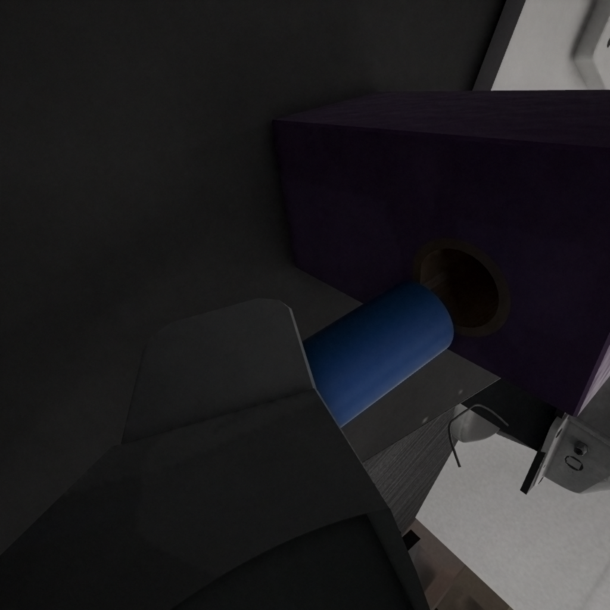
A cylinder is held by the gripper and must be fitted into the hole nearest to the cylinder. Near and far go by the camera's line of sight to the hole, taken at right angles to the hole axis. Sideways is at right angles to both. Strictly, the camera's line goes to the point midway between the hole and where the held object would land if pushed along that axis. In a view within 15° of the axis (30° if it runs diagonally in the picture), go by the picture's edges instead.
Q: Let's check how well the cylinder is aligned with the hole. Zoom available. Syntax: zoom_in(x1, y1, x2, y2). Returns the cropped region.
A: zoom_in(240, 230, 540, 530)
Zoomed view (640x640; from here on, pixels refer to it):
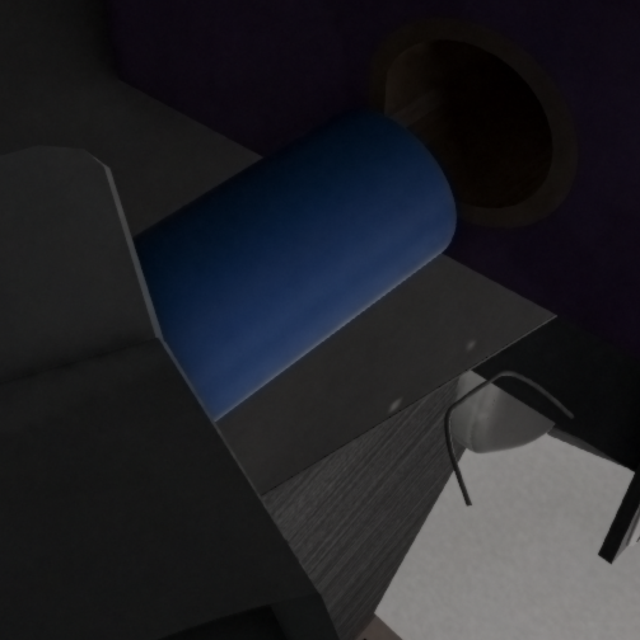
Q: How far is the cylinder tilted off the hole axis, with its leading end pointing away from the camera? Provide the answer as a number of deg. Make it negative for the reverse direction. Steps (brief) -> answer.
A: If it were straight, the cylinder would be seen about 50° from end-on
It's seen about 54° from end-on
Its tail end leans 54 - 50 = 4° farther from the camera, so its leading end points closer to the camera
So: -4
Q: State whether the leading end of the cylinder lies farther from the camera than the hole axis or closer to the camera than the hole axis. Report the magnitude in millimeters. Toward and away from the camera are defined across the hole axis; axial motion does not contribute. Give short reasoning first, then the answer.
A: Leading end at (389, 179), hole at (460, 125)
Gap along the axis ≈ 8.1 mm
Pushed straight in, it lands at (444, 140)
Its miss has a component of 21.5 px farther from the camera
Scale that way ≈ 8.16 px/mm
Offset = 21.5 / 8.16 = 2.6 mm
So: Farther, 2.6 mm
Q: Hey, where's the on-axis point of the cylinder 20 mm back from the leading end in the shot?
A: (216, 296)
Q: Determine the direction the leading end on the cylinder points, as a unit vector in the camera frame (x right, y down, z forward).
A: [0.81, -0.46, 0.36]
